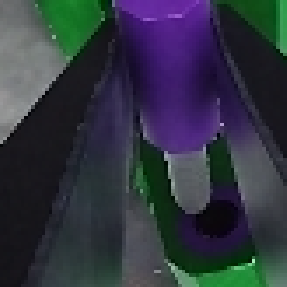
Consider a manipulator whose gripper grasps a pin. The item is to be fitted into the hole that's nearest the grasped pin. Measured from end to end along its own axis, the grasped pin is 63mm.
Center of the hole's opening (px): [217, 218]
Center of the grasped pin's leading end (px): [194, 201]
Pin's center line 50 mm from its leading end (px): [169, 45]
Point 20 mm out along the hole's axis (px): [188, 159]
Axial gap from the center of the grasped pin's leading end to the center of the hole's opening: 0.0043 m
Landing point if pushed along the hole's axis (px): [200, 213]

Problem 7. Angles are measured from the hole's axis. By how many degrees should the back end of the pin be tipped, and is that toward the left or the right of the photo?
9°, toward the left.

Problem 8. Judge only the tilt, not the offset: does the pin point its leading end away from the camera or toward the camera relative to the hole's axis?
Away

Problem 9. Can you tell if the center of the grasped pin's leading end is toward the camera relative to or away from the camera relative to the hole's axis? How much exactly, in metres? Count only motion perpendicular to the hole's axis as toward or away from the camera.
Away, 0.0035 m
